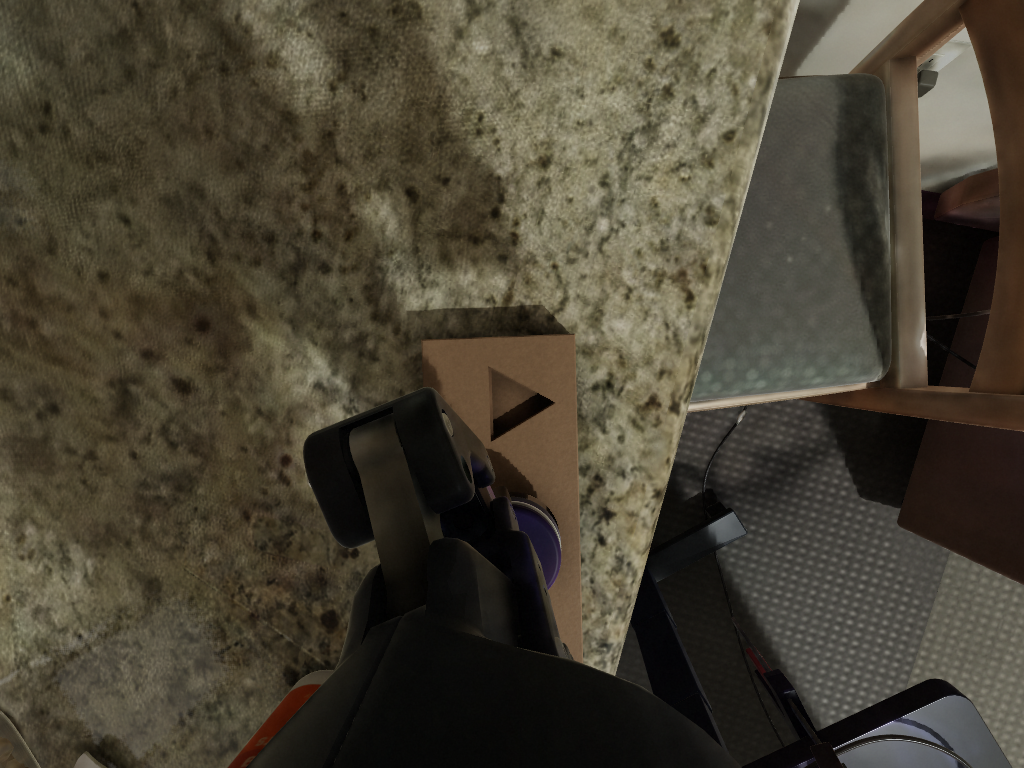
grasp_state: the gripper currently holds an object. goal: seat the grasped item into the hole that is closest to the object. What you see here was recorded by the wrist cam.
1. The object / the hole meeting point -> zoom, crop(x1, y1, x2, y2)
crop(420, 440, 610, 630)
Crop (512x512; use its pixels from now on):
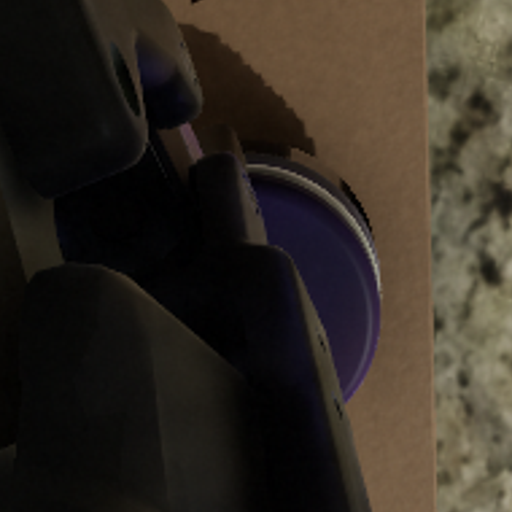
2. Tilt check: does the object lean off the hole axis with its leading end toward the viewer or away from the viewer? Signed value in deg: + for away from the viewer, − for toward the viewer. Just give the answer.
0.9
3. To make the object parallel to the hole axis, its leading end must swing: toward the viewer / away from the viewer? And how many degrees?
Toward, 0.9°
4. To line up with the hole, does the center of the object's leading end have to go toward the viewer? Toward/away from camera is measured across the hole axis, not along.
No
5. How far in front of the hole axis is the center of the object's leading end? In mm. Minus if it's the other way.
2.9
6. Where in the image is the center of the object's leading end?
(254, 276)
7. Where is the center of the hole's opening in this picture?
(257, 256)
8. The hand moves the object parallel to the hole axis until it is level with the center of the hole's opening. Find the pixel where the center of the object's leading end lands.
(262, 241)
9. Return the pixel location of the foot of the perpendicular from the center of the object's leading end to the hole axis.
(248, 292)
